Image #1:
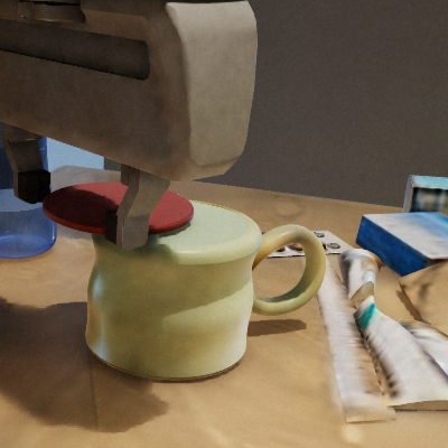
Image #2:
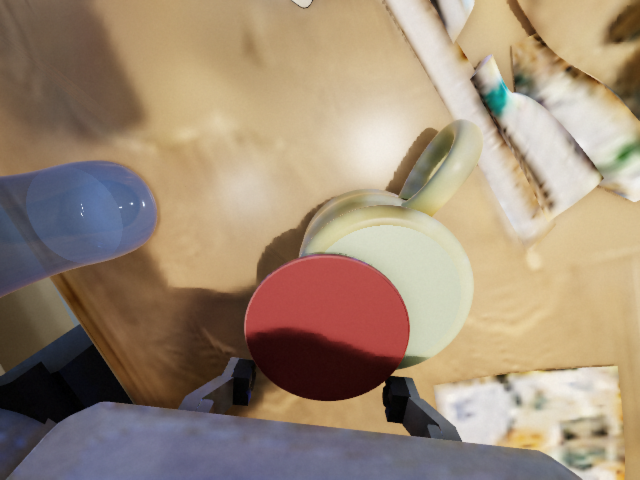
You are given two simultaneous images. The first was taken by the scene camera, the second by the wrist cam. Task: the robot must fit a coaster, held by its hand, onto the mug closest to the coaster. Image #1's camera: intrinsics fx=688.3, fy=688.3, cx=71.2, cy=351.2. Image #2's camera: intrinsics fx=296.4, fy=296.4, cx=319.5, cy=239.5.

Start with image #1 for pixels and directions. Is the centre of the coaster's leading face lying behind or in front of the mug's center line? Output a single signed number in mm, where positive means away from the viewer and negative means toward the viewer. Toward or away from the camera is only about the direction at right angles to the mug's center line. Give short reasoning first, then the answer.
Image #1: leading end at [117, 209], mug at [176, 220]
Image #2: leading end at [326, 330], mug at [382, 299]
Let g be the gap along the axis, d the offset away from image #1's camera, and s the offset to the right in image #1
s ≈ -34.7 mm
In image #1 it looks 4.5 mm out along the axis: 0.95 g + 0.31 d + 0.01 s = 4.5
In image #2 it looks 7.7 mm out along the axis: 0.48 g - 0.82 d - 0.32 s = 7.7
Solving: g = 3.1 mm, d = 6.0 mm
Answer: 6.0
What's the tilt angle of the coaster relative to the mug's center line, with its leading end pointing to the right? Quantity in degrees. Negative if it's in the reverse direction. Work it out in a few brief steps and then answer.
Leading end at [117, 209]
10 mm back along its center line: [118, 193]
If it were straight, that would be at [118, 193]
The difference has a component of 0.3 px to the right
At about 1.7 px/mm, that's 0.3 / 1.7 = 0.2 mm
Its tail end leans asin(0.2 / 10) = 1° that way, so its leading end points to the left
Answer: -1
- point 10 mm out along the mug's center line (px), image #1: [177, 204]
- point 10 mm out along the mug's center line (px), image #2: [385, 308]
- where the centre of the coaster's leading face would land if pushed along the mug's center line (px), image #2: [326, 326]
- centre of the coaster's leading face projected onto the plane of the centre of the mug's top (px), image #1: [117, 215]
